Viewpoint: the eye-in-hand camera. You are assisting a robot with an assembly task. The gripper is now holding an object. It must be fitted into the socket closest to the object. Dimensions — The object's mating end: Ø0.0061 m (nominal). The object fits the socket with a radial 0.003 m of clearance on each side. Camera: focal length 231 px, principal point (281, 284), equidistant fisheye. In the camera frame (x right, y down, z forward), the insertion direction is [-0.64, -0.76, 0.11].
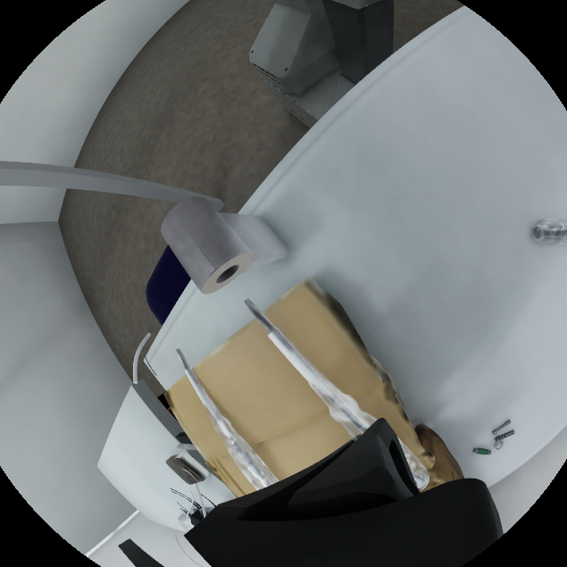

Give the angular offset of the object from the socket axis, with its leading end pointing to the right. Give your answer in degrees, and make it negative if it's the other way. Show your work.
Leading end at (246, 299)
50 mm back along its center line: (324, 388)
If it were straight, that would be at (322, 390)
The difference has a component of 2.9 px to the right
At about 2.36 px/mm, that's 2.9 / 2.36 = 1.2 mm
Its back end leans asin(1.2 / 50) = 1° that way, so its leading end points to the left
Answer: -1
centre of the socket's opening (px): (227, 274)
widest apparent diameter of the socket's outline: 29 px
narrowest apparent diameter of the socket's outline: 8 px
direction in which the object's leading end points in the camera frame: [-0.66, -0.75, 0.09]
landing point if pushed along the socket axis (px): (226, 274)
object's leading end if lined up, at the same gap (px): (247, 299)
